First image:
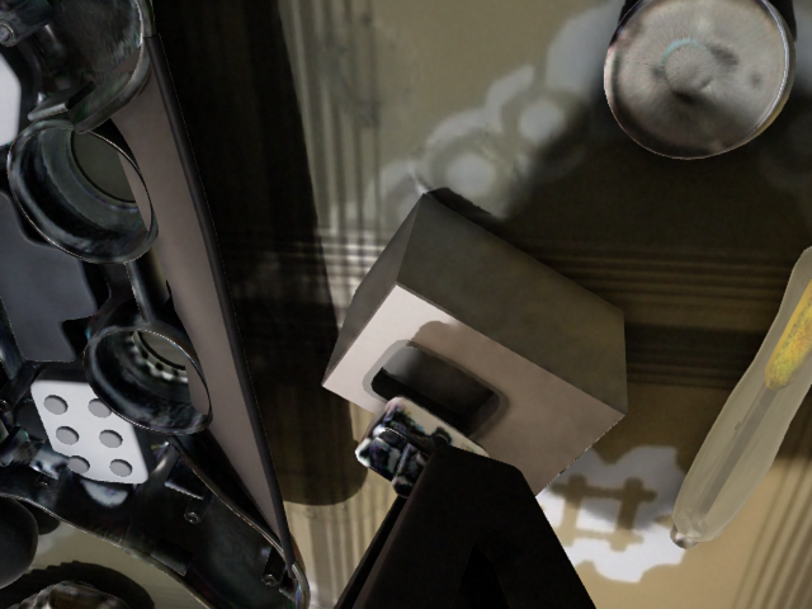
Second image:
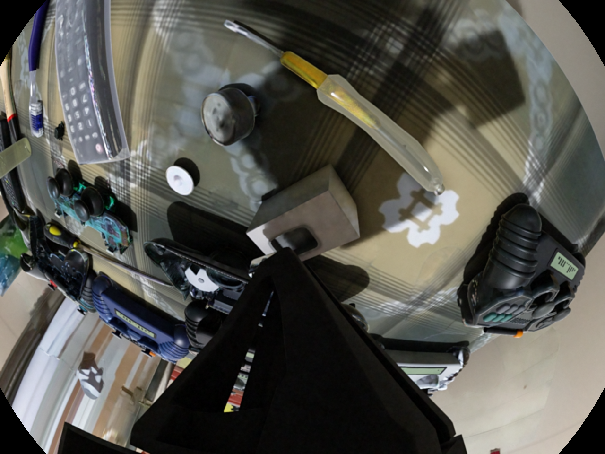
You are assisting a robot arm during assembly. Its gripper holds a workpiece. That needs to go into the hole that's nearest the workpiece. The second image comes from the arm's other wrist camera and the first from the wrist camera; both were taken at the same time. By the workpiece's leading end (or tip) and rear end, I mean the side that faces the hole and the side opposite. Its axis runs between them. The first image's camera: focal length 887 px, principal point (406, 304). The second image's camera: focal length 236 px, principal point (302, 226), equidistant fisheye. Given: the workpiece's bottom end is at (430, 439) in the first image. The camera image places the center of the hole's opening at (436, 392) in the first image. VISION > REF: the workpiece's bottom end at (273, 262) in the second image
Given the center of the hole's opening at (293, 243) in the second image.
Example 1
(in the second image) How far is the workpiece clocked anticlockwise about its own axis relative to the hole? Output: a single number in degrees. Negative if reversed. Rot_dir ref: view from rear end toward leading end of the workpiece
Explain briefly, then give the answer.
Across its leading end, its midline runs from (265, 254) to (281, 270)
Matched to the hole, that would run from (265, 254) to (281, 270)
So it's rolled about 0°
Answer: 0
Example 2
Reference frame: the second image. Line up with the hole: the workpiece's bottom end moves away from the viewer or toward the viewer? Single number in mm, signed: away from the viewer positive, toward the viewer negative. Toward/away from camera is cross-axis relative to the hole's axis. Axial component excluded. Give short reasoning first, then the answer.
The second image: leading end at (273, 262), hole at (293, 243)
The first image: leading end at (430, 439), hole at (436, 392)
Let g be the gap along the axis, d the offset away from the second image's camera, and s the offset to the right in the second image
s ≈ -6.3 mm
In the second image it looks 9.8 mm out along the axis: 0.66 g + 0.75 d + 0.03 s = 9.8
In the first image it looks 0.6 mm across the axis (right is positive): -0.94 d + 0.33 s = 0.6
Solving: g = 18.4 mm, d = -2.9 mm
Answer: 2.9
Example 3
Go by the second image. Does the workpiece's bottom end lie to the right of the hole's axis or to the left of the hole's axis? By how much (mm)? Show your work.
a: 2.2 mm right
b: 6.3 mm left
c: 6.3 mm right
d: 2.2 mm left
Leading end at (273, 262), hole at (293, 243)
Gap along the axis ≈ 18.5 mm
Pushed straight in, it lands at (282, 235)
Its miss has a component of 12.9 px to the left
Scale that way ≈ 2.06 px/mm
Offset = 12.9 / 2.06 = 6.3 mm
Answer: b
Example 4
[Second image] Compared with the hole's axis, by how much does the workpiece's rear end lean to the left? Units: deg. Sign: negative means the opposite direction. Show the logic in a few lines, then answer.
Leading end at (273, 262)
10 mm back along its center line: (267, 281)
If it were straight, that would be at (268, 280)
The difference has a component of 1.0 px to the left
At about 2.54 px/mm, that's 1.0 / 2.54 = 0.4 mm
Its rear end leans asin(0.4 / 10) = 2° that way, so its leading end points to the right
Answer: 2
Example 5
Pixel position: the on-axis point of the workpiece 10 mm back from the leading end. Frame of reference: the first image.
(413, 484)
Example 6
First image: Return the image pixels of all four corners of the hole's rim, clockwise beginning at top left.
(404, 338), (509, 397), (465, 442), (365, 388)
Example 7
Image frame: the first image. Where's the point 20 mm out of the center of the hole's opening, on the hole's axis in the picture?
(419, 474)
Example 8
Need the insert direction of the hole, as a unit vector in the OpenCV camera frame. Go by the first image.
[0.17, -0.59, 0.79]
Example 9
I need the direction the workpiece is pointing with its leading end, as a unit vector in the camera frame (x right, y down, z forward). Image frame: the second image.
[0.19, -0.65, 0.74]
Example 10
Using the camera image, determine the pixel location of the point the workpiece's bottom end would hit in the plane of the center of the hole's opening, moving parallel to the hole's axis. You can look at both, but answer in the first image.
(445, 365)
